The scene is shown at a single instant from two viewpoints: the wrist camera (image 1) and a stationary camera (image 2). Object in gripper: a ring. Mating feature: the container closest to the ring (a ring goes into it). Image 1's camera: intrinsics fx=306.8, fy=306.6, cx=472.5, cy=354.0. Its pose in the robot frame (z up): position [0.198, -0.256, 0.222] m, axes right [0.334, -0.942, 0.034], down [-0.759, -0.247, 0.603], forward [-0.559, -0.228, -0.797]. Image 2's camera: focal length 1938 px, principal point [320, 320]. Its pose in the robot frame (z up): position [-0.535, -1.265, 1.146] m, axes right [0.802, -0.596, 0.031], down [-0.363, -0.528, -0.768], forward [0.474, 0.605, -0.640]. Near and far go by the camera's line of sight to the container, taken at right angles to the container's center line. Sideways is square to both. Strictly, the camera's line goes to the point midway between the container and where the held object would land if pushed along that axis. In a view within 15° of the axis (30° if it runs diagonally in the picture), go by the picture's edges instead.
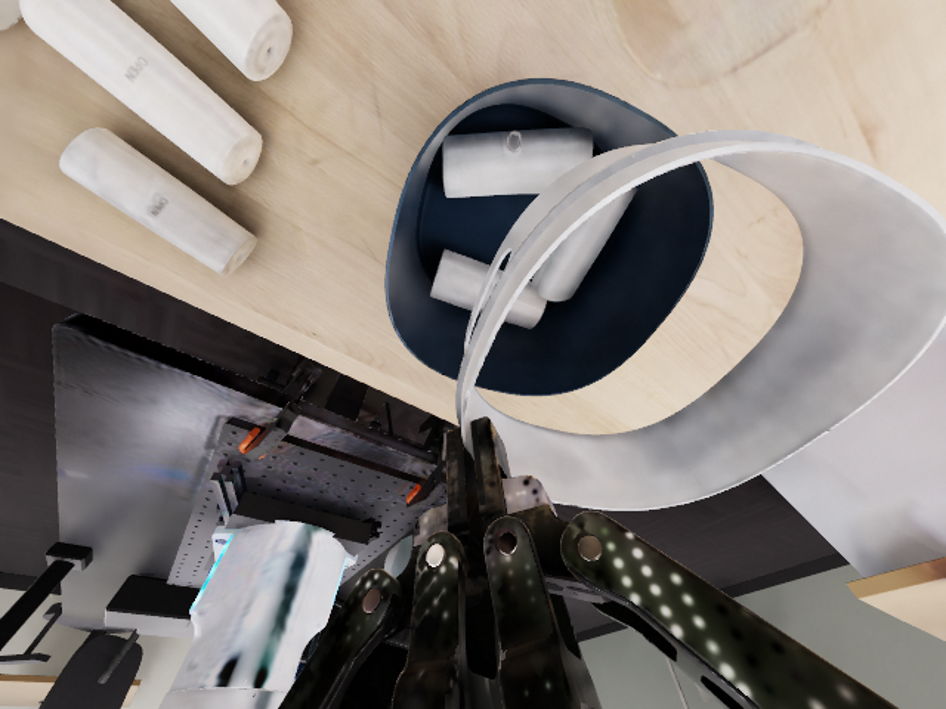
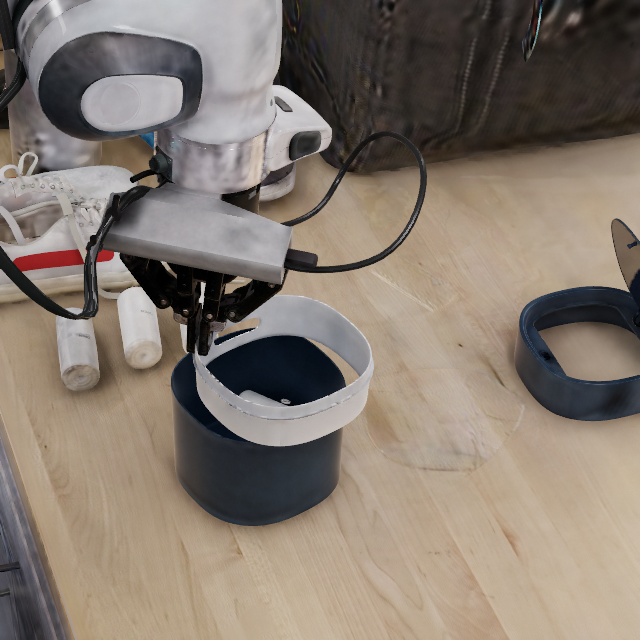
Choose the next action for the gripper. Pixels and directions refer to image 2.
Shift the ring 19.3 mm to the left and 28.5 mm further from the camera. Then guide it straight in.
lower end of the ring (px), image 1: [619, 333]
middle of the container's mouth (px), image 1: [538, 286]
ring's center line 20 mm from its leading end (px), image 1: [642, 362]
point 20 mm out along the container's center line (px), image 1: [548, 307]
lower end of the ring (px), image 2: [282, 388]
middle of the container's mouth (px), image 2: [258, 383]
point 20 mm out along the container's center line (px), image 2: [258, 365]
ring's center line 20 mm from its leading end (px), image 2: [282, 369]
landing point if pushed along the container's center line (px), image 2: [281, 407]
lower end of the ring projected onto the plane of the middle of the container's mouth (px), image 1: [601, 310]
